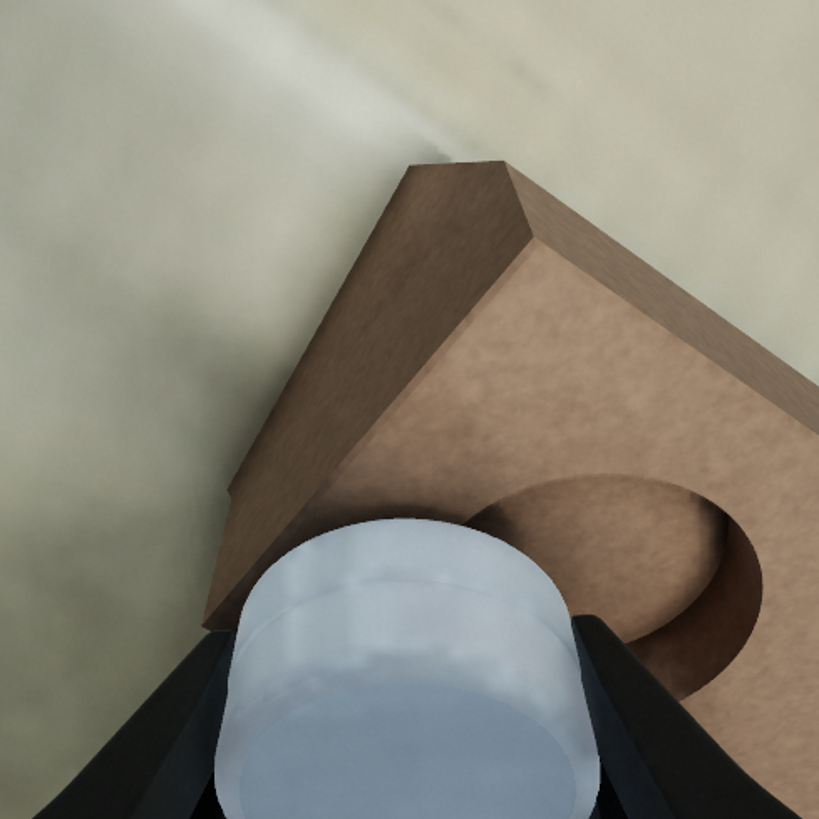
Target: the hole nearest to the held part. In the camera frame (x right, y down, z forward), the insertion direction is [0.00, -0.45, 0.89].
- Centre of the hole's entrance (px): [588, 611]
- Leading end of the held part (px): [404, 643]
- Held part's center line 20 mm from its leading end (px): [406, 798]
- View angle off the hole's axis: 47.5 degrees
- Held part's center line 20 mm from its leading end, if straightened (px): [408, 797]
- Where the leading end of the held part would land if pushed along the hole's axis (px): [404, 626]
